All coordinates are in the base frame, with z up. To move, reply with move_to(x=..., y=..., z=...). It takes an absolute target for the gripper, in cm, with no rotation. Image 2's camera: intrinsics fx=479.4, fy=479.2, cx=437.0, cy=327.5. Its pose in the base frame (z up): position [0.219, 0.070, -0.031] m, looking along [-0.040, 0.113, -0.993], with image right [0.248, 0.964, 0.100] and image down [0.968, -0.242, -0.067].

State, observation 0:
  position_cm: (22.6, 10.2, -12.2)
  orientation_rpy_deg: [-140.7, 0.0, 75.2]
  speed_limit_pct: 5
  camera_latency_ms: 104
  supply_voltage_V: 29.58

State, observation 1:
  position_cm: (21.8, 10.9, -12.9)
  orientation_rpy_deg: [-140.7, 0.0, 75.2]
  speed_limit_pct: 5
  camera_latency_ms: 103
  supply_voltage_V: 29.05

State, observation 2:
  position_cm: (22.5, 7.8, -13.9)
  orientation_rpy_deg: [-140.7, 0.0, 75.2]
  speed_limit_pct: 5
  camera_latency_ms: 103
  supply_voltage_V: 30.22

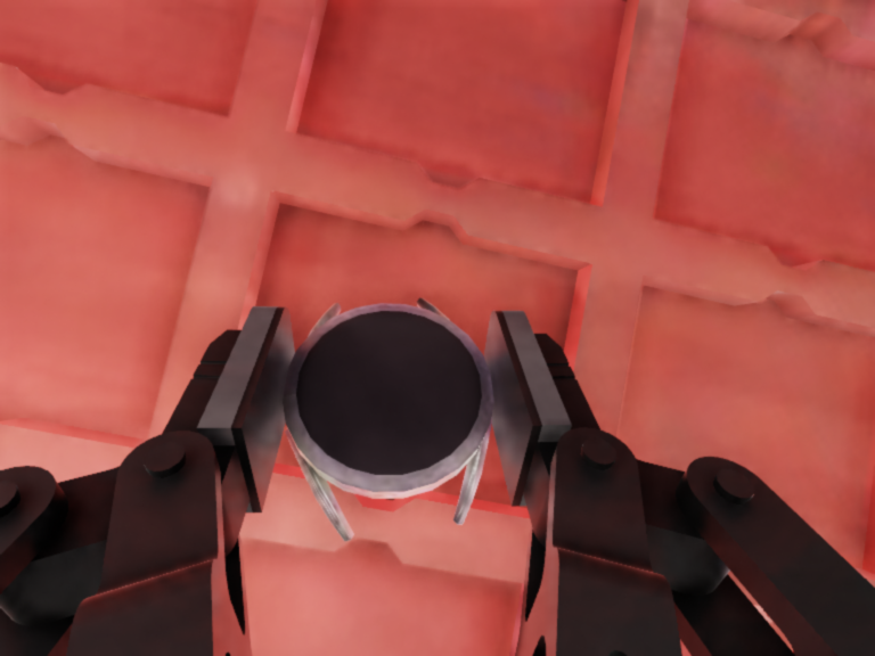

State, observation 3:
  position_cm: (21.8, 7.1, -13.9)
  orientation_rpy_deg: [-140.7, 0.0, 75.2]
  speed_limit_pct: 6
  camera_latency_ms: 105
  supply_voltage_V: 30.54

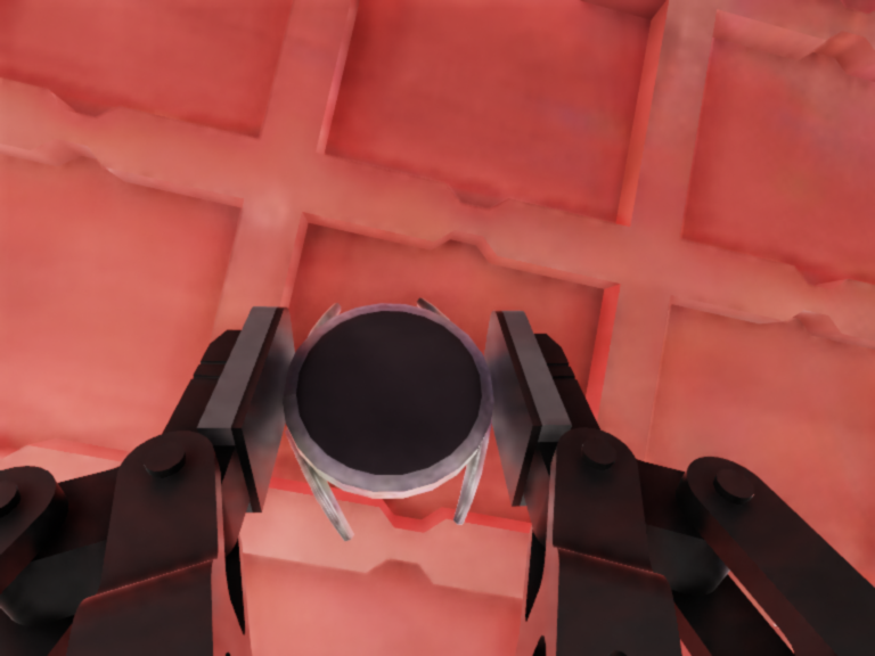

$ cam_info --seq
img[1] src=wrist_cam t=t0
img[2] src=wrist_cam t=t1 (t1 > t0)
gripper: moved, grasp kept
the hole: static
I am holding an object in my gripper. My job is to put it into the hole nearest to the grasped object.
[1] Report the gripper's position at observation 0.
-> (22.6, 10.2, -12.2)

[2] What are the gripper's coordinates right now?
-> (21.8, 7.1, -13.9)

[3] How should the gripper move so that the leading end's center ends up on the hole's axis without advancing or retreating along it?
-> move_to(x=21.6, y=8.6, z=-13.9)
